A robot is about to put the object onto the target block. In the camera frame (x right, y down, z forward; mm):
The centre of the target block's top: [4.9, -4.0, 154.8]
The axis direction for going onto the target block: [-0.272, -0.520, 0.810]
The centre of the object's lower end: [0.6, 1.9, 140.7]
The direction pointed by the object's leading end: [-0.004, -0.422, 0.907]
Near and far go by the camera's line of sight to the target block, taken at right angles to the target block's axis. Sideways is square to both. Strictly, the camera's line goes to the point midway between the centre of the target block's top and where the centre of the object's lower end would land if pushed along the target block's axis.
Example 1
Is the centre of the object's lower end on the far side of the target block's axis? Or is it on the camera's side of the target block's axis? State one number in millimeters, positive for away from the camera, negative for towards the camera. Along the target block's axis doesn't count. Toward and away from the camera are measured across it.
-5.9

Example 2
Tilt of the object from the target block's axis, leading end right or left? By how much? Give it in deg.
right, 11°

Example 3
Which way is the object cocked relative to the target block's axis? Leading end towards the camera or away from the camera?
away

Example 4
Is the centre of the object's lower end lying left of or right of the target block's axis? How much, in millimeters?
left, 6.4 mm
